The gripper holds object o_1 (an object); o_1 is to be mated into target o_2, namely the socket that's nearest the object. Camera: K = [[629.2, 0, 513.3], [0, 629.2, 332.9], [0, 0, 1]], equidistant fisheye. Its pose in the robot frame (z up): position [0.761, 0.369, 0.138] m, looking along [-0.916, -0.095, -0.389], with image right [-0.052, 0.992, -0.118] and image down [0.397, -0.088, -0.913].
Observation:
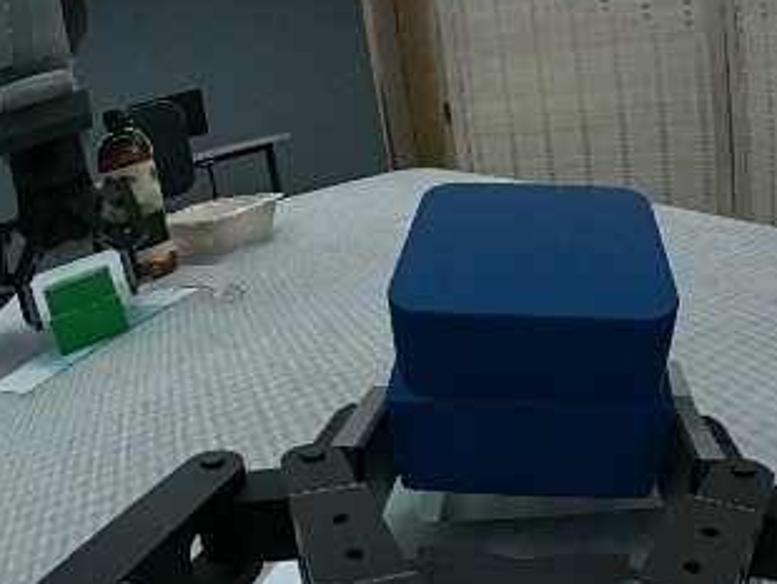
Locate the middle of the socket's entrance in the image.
(547, 441)

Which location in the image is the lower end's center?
(529, 405)

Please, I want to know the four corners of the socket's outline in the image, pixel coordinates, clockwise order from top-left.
(450, 394), (647, 378), (682, 504), (414, 522)

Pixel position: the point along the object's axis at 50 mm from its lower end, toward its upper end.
(534, 253)

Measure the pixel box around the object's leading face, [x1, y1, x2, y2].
[399, 332, 653, 498]

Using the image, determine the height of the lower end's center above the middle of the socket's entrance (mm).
14 mm

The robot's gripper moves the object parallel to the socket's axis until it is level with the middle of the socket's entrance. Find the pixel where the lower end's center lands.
(534, 445)

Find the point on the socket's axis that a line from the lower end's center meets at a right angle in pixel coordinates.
(543, 401)

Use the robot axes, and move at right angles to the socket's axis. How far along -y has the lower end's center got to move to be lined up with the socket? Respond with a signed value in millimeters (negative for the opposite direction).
-4

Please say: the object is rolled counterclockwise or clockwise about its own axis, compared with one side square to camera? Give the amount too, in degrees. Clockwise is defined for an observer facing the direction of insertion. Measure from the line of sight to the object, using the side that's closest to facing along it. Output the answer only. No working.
0°

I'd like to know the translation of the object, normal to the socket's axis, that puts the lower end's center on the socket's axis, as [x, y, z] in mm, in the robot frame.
[-1.6, 3.8, 0.0]

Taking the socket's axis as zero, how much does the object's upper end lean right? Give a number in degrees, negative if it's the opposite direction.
7

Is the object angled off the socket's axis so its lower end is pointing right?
no

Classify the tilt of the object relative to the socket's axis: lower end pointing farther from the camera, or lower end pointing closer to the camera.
farther

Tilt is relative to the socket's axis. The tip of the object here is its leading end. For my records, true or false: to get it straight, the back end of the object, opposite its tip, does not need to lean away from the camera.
False

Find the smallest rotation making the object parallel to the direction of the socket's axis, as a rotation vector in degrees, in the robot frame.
[8, -15, 0]

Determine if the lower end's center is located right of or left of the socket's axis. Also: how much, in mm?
left, 4 mm

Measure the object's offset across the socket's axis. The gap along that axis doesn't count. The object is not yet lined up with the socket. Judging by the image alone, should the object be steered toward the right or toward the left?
Toward the right
